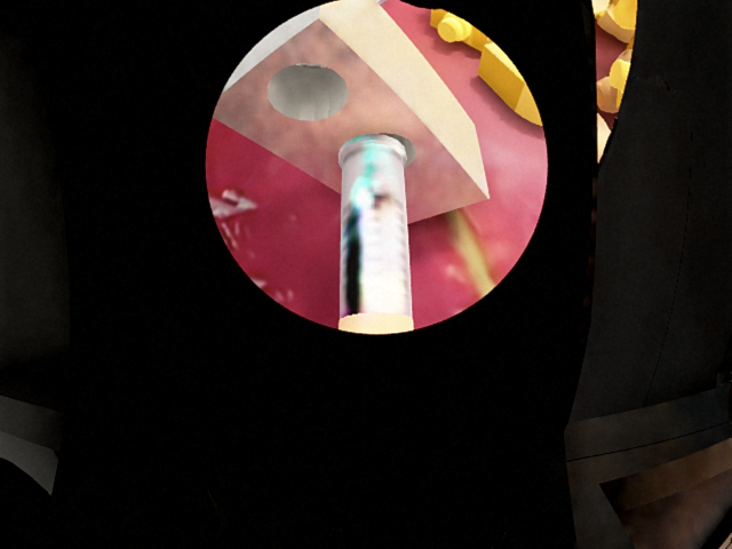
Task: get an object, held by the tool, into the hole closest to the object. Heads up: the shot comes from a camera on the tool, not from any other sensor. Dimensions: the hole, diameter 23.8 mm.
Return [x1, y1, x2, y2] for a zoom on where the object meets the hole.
[190, 30, 540, 380]
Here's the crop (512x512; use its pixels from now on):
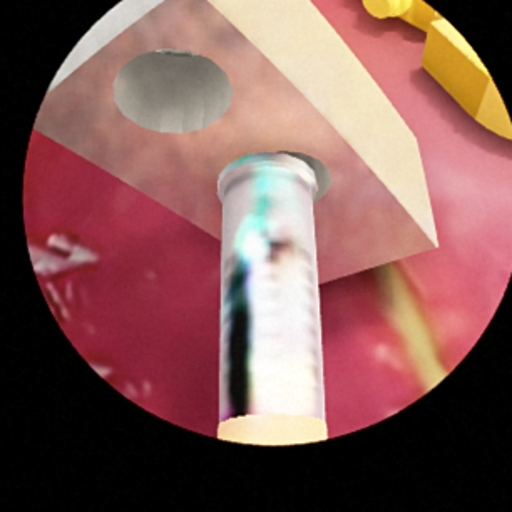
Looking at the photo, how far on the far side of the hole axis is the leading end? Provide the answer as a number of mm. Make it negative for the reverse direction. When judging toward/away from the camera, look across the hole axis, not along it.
-3.9
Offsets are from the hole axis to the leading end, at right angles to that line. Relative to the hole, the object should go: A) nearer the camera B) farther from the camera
B
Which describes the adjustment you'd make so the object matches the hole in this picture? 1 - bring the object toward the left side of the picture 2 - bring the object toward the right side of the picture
2
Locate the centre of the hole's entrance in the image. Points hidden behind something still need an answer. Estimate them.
[282, 182]
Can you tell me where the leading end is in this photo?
[266, 180]
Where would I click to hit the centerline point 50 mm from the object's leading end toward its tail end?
[271, 385]
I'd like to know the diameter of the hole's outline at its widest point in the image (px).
99 px
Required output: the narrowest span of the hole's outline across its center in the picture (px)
59 px
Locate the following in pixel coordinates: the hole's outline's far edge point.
[282, 210]
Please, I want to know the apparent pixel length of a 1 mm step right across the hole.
4.1
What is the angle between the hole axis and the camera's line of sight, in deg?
52.7 deg
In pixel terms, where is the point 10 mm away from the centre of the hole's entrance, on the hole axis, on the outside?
[283, 216]
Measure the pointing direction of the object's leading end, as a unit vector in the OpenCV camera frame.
[-0.01, -0.94, 0.33]
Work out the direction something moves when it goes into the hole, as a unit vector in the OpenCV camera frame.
[-0.01, -0.94, 0.33]
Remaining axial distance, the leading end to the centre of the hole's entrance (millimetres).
2.3 mm
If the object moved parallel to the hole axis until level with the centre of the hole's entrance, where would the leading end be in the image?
[266, 173]
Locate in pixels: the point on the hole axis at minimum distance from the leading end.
[282, 190]
